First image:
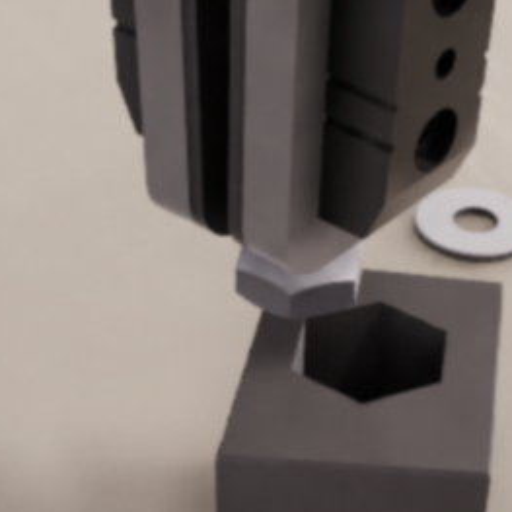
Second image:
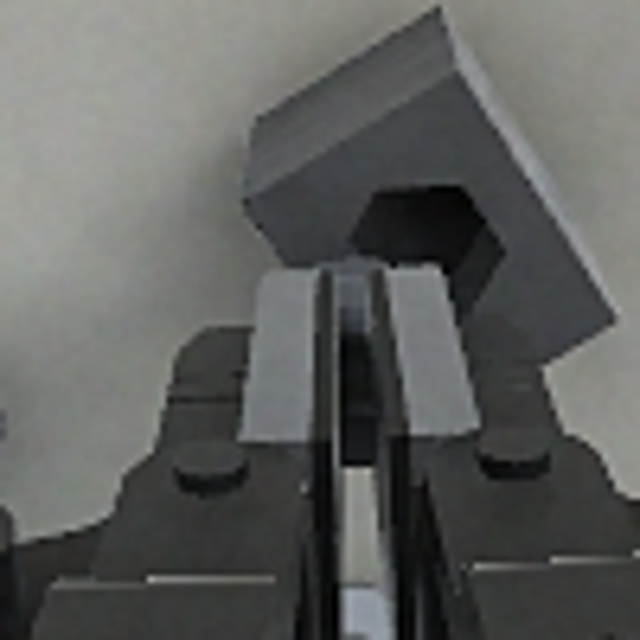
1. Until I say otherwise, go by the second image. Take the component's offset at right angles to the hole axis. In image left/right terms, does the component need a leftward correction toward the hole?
No
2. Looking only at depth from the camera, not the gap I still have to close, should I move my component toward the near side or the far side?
Toward the near side.
